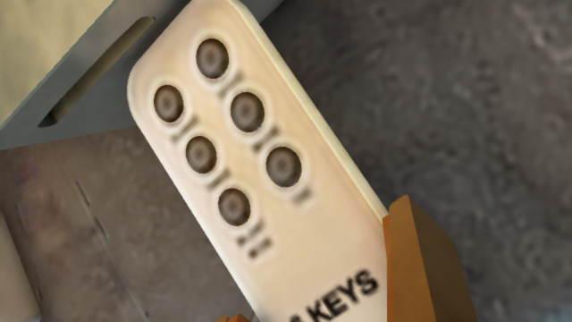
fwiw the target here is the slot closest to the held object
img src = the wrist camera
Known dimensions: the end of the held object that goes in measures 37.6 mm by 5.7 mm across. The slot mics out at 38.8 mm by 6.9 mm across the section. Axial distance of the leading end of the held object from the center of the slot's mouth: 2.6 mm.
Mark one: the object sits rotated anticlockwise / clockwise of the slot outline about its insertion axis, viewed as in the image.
anticlockwise
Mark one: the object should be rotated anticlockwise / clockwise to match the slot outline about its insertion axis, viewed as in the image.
clockwise
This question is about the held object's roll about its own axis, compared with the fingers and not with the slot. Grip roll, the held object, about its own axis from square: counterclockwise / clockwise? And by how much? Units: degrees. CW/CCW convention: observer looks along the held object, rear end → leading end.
7 degrees counterclockwise
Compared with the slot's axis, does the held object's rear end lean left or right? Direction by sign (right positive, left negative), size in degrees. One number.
-1
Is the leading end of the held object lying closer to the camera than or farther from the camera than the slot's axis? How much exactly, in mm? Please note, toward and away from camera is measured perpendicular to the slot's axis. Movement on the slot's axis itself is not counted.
4.3 mm closer
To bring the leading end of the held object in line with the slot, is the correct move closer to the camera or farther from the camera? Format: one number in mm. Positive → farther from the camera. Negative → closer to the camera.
4.3
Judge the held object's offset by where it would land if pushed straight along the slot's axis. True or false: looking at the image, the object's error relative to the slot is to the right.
True
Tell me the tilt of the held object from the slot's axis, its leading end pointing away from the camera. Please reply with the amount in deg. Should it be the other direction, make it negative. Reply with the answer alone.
2
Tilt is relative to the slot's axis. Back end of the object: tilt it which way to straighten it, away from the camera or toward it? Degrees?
Away from the camera, 2°
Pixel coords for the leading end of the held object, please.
[166, 33]
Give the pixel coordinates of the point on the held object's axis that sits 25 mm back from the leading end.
[229, 129]
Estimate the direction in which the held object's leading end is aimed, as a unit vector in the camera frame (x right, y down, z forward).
[-0.55, -0.82, 0.16]
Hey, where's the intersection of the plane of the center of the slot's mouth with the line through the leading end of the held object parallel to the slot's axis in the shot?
[159, 23]
